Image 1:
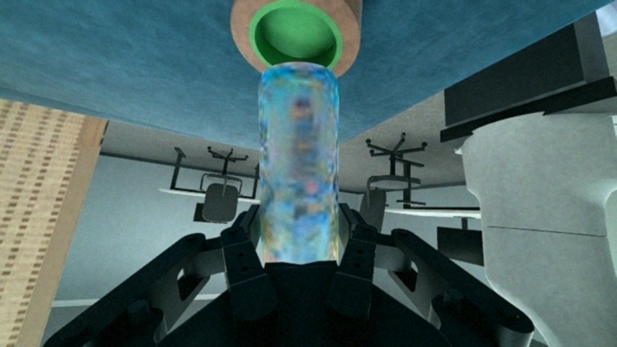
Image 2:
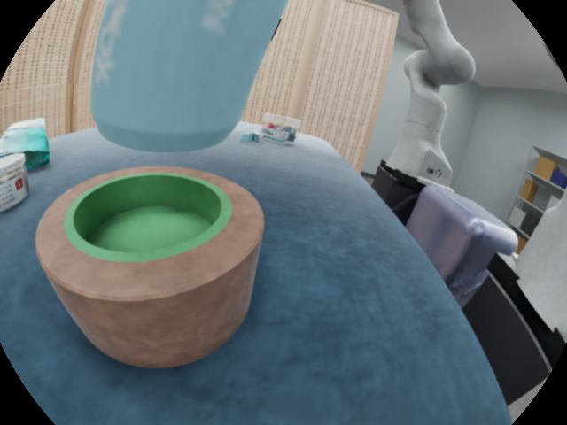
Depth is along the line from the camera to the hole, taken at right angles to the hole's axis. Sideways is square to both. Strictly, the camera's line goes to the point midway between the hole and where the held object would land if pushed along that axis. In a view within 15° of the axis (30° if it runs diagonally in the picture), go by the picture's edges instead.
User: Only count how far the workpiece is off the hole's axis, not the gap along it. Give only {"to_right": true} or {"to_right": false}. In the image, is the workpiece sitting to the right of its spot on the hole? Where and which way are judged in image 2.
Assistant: {"to_right": true}

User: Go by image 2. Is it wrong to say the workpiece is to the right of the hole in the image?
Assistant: No

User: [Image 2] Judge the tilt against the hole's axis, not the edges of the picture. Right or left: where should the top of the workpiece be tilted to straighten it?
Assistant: left

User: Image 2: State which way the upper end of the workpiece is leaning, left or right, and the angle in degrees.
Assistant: Right, 2.1 degrees

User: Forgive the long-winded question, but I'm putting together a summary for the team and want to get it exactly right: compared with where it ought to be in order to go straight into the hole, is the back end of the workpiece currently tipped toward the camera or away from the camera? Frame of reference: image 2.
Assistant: Toward

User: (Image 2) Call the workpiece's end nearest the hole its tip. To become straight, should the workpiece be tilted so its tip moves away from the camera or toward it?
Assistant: It should be tilted so its tip moves toward the camera.

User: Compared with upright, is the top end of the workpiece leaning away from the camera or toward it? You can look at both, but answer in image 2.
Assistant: toward

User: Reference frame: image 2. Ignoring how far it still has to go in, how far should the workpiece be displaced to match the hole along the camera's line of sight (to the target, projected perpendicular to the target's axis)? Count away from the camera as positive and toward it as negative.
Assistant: -4.1 mm

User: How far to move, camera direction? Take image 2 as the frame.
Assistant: 4.1 mm toward the camera.
